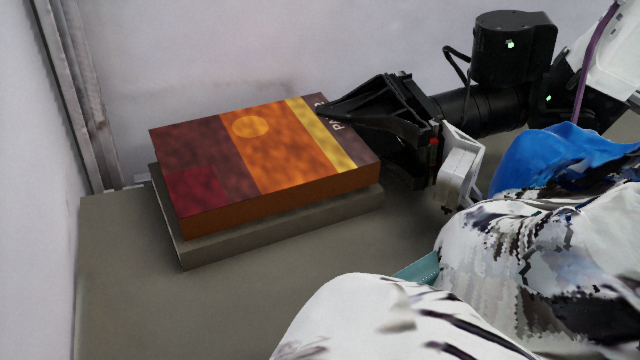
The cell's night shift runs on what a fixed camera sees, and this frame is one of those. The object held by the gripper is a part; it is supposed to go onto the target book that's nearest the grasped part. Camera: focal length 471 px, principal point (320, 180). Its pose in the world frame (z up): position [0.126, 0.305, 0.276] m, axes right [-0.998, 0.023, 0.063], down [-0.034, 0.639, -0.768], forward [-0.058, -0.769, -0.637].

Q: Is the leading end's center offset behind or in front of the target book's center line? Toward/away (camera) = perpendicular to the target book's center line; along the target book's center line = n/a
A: behind

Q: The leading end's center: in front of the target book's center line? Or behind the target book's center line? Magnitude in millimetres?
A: 7.5 mm behind

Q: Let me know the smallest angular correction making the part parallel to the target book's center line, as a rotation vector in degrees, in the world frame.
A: [2, -2, 0]

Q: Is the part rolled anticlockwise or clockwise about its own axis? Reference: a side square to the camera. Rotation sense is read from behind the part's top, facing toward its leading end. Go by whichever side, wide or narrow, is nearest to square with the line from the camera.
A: anticlockwise

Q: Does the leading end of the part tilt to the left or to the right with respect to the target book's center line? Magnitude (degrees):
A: 2° right

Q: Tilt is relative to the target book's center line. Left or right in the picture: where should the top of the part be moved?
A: Right

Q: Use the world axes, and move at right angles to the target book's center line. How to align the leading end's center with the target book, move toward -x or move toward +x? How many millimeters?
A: 2.0 mm -x

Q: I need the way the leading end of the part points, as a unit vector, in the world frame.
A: [-0.03, -0.03, -1.00]

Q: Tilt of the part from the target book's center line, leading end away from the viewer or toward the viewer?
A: away

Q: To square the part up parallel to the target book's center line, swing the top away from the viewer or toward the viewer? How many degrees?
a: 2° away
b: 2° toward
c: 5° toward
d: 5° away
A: a

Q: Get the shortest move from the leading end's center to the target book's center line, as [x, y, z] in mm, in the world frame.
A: [-2.0, 7.4, 0.0]

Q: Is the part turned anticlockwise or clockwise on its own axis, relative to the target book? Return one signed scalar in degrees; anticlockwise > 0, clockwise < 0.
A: -1

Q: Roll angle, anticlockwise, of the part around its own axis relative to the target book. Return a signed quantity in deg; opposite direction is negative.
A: -1
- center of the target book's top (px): (265, 177)
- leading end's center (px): (263, 166)
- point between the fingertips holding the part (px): (320, 128)
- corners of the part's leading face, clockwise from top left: (154, 151), (320, 112), (378, 182), (184, 242)
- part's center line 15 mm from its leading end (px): (262, 155)
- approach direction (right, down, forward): [-0.06, 0.77, 0.64]
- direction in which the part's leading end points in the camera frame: [-0.04, 0.75, 0.66]
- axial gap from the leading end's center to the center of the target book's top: 7.0 mm
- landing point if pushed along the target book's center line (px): (263, 172)
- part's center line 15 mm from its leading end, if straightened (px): (263, 154)
